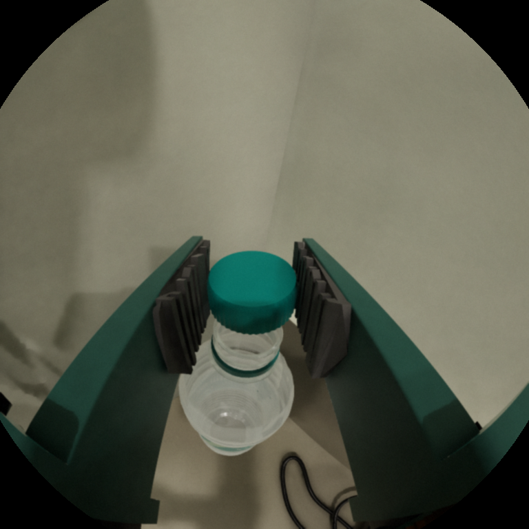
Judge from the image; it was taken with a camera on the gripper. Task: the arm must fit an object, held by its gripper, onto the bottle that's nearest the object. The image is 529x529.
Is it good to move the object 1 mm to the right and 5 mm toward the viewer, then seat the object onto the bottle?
Not yet. Tilt the object's back end 7° to the right, pivoting on its bottom. Then make that move, and push it straight on.
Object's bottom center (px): (252, 299)
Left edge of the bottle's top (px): (213, 320)
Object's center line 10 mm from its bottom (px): (252, 278)
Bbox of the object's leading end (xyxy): [209, 272, 295, 334]
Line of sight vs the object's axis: 44°
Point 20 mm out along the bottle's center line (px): (256, 290)
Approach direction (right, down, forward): [-0.17, 0.80, 0.57]
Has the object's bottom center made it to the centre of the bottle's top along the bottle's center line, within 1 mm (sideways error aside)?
No
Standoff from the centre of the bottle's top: 11 mm
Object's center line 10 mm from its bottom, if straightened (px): (256, 279)
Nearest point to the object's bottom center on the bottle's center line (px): (252, 308)
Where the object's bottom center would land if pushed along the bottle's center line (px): (248, 318)
